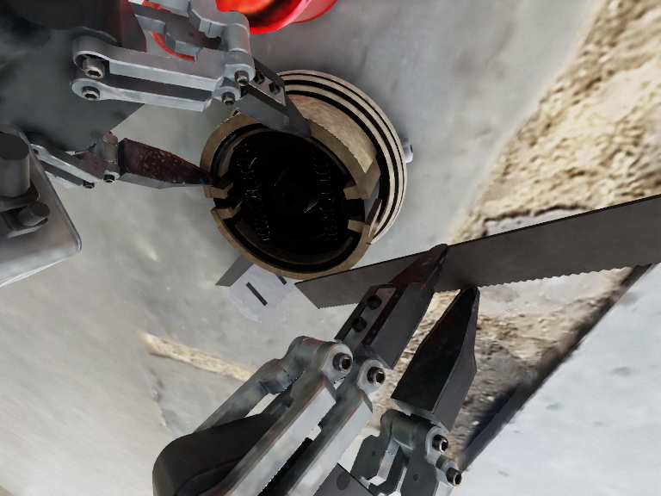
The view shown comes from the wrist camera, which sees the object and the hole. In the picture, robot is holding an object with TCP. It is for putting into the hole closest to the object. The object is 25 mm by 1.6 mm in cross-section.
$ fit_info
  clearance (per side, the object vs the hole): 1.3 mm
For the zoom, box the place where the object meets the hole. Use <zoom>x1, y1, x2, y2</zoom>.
<zoom>160, 230, 390, 460</zoom>
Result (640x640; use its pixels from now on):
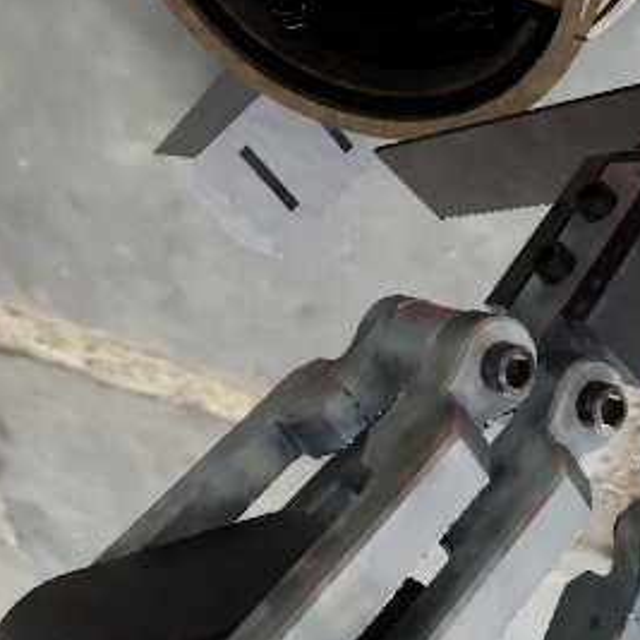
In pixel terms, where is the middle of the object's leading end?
[408, 184]
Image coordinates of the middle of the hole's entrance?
[269, 178]
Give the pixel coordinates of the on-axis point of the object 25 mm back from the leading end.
[474, 172]
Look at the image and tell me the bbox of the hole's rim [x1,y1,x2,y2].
[238, 144, 299, 212]
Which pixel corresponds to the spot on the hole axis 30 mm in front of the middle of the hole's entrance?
[308, 184]
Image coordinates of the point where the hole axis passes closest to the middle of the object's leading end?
[435, 203]
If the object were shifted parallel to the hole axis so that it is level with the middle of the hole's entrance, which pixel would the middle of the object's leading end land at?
[247, 164]
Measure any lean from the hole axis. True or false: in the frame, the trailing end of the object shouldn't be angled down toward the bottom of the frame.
False
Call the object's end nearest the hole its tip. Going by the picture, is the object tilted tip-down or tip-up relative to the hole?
tip-down
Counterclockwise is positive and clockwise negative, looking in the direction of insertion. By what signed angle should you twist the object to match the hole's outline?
-4°
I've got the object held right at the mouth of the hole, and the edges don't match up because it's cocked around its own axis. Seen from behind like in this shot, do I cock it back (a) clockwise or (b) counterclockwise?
a
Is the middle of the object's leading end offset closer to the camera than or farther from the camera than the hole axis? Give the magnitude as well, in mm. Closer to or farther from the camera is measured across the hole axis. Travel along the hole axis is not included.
8.2 mm closer
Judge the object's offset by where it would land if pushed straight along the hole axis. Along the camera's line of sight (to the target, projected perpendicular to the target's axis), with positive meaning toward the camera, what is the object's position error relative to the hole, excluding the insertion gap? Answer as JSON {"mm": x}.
{"mm": 8.2}
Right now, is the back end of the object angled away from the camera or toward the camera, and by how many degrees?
Away from the camera, 4 degrees
